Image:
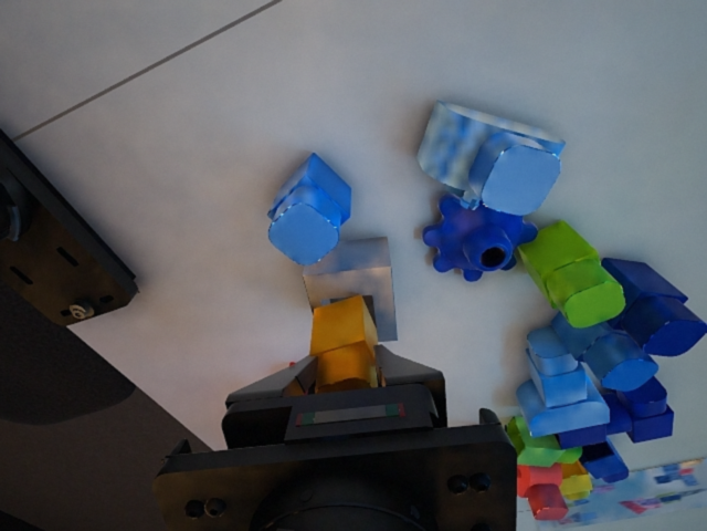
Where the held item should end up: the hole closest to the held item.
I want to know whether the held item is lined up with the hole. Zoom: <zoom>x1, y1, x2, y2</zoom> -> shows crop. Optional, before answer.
<zoom>250, 270, 400, 420</zoom>
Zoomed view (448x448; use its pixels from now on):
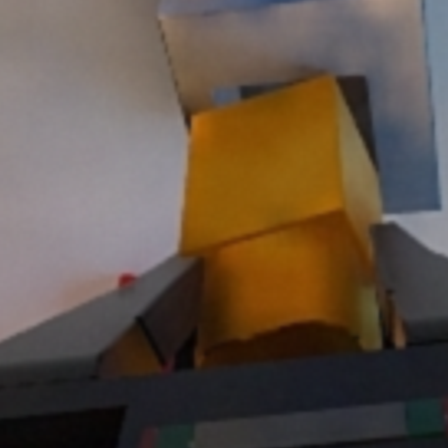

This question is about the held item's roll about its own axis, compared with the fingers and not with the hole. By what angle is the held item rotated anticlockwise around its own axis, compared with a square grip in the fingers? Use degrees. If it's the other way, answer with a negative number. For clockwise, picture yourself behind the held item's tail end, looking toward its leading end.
13

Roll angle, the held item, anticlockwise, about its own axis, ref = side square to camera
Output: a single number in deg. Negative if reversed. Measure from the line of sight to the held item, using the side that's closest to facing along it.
19

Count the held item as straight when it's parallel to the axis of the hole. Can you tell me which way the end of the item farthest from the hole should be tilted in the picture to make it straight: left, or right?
Left

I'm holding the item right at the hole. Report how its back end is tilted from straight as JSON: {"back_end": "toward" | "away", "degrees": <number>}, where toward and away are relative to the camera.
{"back_end": "toward", "degrees": 2}

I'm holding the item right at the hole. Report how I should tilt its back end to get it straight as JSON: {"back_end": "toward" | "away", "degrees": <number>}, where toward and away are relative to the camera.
{"back_end": "away", "degrees": 2}

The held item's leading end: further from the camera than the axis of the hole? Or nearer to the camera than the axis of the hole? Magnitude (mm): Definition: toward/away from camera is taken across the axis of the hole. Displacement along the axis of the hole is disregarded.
0 mm

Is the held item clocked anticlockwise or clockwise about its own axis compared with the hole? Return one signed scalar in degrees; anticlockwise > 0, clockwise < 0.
12

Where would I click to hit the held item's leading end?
(287, 148)

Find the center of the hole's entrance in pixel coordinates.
(298, 139)

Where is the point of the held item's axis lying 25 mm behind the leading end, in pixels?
(288, 236)

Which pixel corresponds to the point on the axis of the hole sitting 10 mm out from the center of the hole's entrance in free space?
(297, 173)

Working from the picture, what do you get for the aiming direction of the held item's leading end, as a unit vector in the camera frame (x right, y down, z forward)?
[-0.03, -0.54, 0.84]

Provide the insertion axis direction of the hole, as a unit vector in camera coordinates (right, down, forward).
[0.01, -0.56, 0.83]

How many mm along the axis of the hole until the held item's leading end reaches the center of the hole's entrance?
2 mm

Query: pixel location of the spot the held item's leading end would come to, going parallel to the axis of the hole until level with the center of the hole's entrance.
(287, 140)

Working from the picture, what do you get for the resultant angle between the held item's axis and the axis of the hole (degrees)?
3 degrees
